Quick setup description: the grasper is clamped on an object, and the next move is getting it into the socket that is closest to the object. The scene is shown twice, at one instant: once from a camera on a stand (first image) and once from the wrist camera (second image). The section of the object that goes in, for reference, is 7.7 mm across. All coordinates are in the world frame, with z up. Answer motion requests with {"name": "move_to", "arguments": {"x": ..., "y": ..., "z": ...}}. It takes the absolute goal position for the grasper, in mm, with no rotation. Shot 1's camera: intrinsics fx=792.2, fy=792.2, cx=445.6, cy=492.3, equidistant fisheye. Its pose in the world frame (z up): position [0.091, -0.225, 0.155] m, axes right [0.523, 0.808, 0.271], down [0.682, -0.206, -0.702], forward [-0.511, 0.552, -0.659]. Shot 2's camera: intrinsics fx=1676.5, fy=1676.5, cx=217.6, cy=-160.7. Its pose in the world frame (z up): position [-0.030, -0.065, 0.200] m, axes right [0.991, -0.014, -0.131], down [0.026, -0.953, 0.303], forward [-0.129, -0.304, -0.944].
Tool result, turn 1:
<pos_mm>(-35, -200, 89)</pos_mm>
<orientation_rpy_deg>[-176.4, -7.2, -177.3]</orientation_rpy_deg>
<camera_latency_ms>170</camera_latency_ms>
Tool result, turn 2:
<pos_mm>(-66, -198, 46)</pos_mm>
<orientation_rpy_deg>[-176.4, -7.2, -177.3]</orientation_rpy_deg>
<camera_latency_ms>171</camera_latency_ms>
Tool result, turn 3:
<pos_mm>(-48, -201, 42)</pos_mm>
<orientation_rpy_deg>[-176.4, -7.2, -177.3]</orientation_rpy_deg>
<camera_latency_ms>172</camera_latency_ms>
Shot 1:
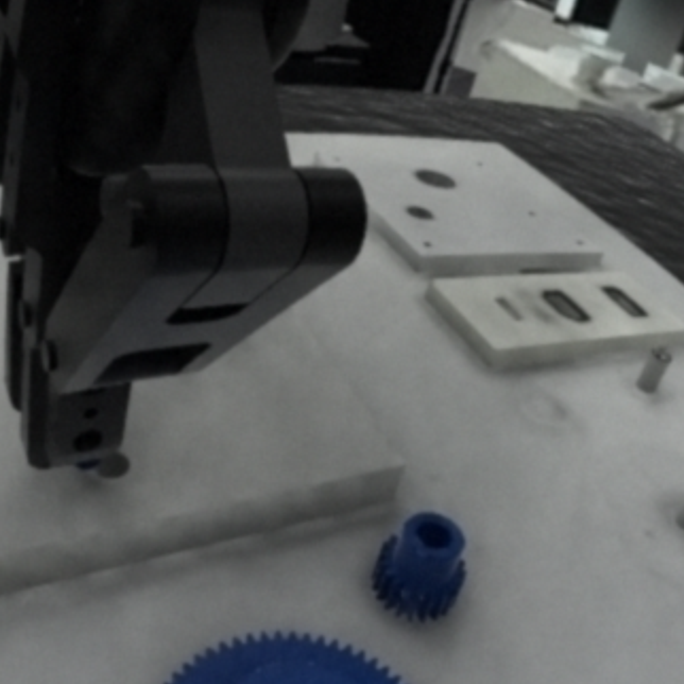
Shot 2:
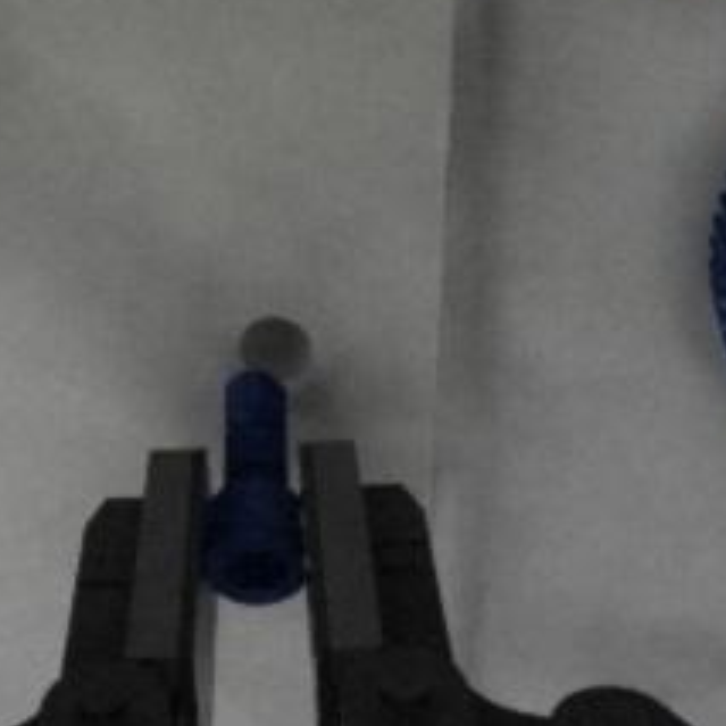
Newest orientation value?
[-176.4, -7.2, -177.3]
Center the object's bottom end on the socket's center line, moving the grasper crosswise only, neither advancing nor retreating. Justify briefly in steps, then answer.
Now at (-48, -201, 42)
Move by (2, 5, 0)
x: -48 + 2 = -46
y: -201 + 5 = -196
z: 42 + 0 = 42
So: {"name": "move_to", "arguments": {"x": -46, "y": -196, "z": 42}}
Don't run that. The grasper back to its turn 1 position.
{"name": "move_to", "arguments": {"x": -35, "y": -200, "z": 89}}
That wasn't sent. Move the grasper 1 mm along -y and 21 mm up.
{"name": "move_to", "arguments": {"x": -48, "y": -202, "z": 63}}
